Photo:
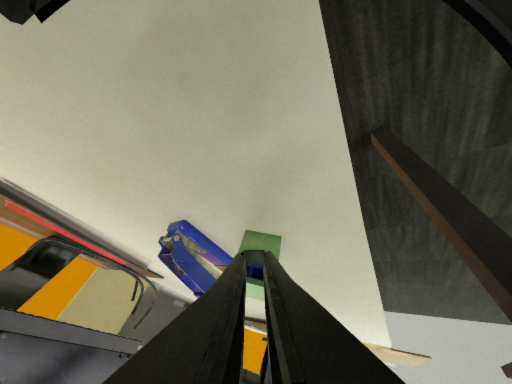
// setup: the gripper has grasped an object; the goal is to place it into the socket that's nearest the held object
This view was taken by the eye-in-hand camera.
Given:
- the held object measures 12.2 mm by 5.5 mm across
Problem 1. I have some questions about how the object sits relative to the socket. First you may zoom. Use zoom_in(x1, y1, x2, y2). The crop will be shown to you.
zoom_in(200, 220, 300, 320)
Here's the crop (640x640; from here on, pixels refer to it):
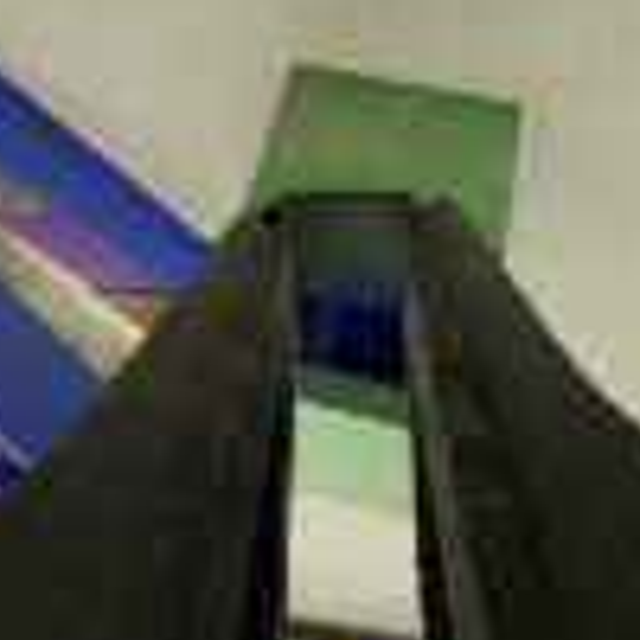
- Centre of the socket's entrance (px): [378, 335]
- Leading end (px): [352, 316]
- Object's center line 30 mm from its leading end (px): [347, 236]
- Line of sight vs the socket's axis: 19°
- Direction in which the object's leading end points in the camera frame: [0.01, 0.64, 0.77]
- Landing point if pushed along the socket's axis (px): [355, 338]
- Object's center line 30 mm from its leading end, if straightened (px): [340, 192]

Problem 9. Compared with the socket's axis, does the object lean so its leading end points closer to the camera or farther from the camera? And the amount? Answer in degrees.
Farther, 8°

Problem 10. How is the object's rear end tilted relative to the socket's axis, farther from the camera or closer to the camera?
Closer

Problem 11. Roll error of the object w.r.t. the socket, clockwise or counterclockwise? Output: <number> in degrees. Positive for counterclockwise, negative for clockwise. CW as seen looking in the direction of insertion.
+13
